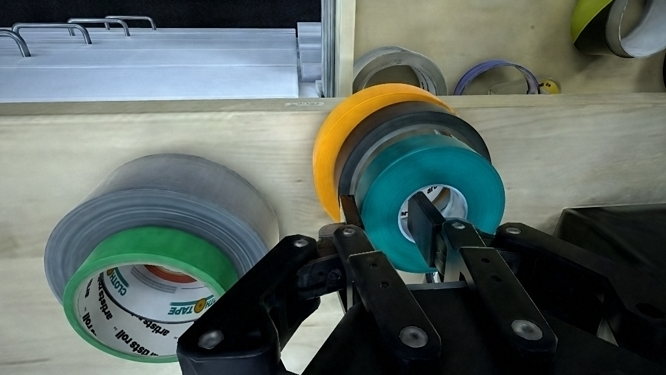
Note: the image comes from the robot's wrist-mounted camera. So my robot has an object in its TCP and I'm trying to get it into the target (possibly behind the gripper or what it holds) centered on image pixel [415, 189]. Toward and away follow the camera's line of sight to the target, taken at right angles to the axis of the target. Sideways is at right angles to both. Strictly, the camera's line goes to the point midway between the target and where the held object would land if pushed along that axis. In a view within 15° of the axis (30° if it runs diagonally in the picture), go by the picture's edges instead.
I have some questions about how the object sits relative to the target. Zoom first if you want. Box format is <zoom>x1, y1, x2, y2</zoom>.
<zoom>280, 80, 500, 300</zoom>
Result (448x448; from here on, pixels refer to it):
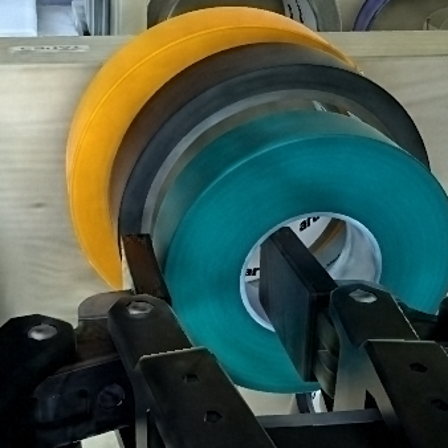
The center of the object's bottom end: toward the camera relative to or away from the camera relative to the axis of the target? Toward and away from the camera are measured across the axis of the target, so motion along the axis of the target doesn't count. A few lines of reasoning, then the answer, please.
Leading end at [286, 239], target at [274, 221]
Gap along the axis ≈ 17.3 mm
Pushed straight in, it lands at [266, 209]
Its miss has a component of 14.8 px toward the camera
Scale that way ≈ 2.82 px/mm
Offset = 14.8 / 2.82 = 5.2 mm
Answer: toward
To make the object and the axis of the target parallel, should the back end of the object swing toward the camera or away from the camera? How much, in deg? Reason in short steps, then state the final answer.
If it were straight, the object would be seen about 37° from end-on
It's seen about 33° from end-on
Its back end leans 37 - 33 = 4° toward the camera, so its leading end points away from the camera
Answer: away, 4 degrees
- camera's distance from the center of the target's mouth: 20.6 cm
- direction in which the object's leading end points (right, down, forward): [-0.06, -0.43, 0.90]
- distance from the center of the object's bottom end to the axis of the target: 5.2 mm
